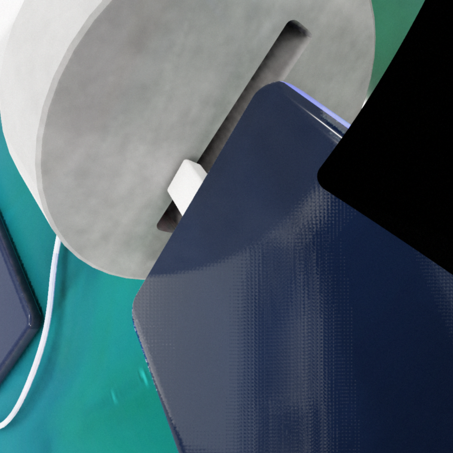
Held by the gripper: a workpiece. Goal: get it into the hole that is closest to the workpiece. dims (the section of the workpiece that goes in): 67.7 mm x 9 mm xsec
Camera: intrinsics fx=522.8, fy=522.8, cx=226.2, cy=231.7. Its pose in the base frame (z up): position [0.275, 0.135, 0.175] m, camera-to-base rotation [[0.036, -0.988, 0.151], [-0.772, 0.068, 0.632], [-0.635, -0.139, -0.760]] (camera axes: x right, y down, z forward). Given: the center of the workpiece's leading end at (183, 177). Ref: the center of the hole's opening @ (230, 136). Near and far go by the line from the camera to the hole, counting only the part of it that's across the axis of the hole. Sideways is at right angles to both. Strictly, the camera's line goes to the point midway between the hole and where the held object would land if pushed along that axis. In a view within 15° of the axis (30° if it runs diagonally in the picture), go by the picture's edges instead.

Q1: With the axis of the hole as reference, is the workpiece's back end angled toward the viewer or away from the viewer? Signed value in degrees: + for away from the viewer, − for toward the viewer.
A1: -15

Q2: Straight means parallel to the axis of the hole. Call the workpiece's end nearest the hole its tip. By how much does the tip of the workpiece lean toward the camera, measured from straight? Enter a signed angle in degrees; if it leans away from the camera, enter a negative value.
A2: -15°
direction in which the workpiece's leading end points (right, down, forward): [-0.37, -0.54, 0.75]
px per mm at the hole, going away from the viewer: 2.4

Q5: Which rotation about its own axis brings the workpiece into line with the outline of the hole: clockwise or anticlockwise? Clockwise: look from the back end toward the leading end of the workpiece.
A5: clockwise

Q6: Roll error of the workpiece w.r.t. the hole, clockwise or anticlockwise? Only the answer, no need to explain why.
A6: anticlockwise

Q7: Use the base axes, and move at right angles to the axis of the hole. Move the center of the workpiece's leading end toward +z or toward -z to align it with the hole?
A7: -z

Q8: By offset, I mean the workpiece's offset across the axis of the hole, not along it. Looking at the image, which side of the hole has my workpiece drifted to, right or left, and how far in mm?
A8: Left, 17.4 mm

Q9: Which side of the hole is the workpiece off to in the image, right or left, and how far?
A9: Left, 17.4 mm

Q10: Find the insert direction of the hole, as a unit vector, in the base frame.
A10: [0.67, 0.74, 0.00]

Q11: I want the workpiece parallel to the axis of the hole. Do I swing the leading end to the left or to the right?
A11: left
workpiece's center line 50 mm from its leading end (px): (258, 288)

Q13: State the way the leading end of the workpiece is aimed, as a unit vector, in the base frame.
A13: [0.63, 0.73, -0.26]
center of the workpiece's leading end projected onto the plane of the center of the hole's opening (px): (180, 174)
